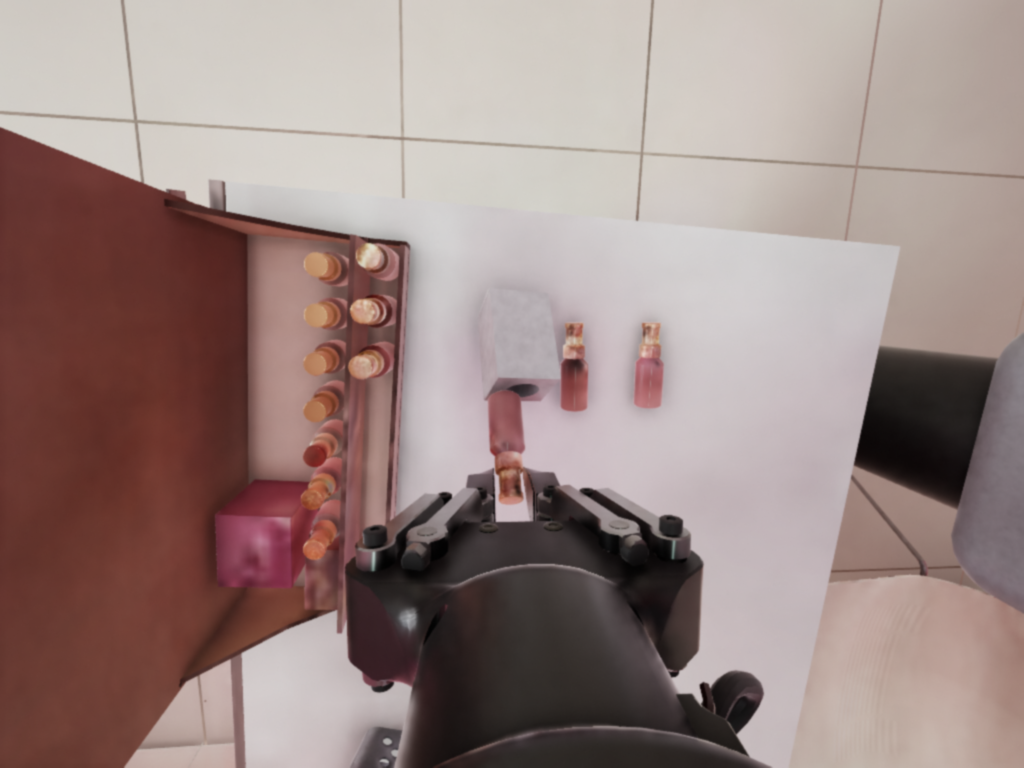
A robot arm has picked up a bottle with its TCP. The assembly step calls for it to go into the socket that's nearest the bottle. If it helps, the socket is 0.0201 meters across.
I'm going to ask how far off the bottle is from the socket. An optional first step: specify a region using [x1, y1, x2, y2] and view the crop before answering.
[380, 340, 580, 540]
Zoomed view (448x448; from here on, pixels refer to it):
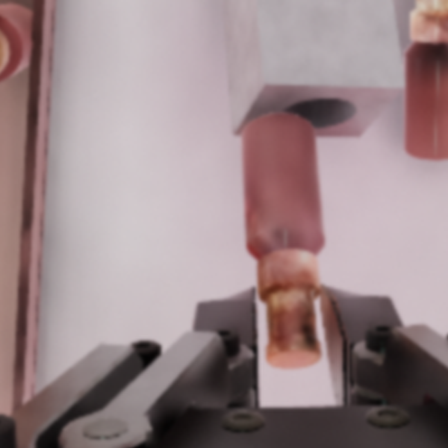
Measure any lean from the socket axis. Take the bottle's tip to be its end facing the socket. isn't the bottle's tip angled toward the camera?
no
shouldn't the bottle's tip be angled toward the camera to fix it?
yes
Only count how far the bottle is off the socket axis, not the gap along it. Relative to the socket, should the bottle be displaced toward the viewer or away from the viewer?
Away from the viewer
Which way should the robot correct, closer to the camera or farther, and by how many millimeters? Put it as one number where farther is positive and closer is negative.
+2.9 mm
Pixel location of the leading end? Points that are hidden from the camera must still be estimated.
(277, 129)
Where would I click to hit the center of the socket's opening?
(318, 114)
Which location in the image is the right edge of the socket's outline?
(357, 109)
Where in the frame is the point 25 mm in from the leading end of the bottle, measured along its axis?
(284, 219)
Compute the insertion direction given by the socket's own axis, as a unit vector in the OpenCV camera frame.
[-0.09, -0.92, 0.39]
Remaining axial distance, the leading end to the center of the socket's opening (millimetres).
4.3 mm
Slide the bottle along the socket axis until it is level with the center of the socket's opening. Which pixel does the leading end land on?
(276, 114)
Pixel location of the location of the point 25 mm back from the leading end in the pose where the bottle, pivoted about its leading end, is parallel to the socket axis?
(286, 225)
